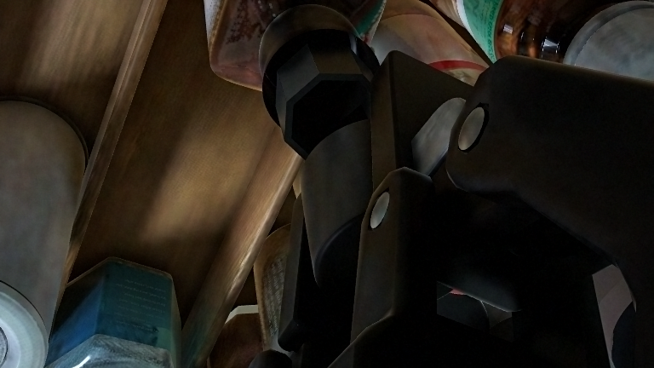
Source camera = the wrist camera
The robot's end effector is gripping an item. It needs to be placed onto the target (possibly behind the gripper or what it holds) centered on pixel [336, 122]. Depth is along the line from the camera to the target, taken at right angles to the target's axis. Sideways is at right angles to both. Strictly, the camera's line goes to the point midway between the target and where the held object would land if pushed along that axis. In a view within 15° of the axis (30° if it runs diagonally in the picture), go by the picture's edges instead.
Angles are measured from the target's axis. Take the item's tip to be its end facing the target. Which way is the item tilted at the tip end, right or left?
Right
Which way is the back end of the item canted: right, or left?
It's canted left.
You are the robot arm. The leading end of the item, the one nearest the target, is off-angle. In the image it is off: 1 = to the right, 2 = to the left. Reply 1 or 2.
1
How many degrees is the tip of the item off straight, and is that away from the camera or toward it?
12°, toward the camera
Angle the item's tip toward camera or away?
away
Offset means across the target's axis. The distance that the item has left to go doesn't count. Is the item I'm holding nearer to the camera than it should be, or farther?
It's farther than it should be.
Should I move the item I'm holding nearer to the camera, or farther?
I should move it nearer.
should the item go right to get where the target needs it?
no
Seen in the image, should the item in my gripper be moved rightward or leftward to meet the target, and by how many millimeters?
Leftward, 2.6 mm
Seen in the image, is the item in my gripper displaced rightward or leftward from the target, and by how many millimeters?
Rightward, 2.6 mm
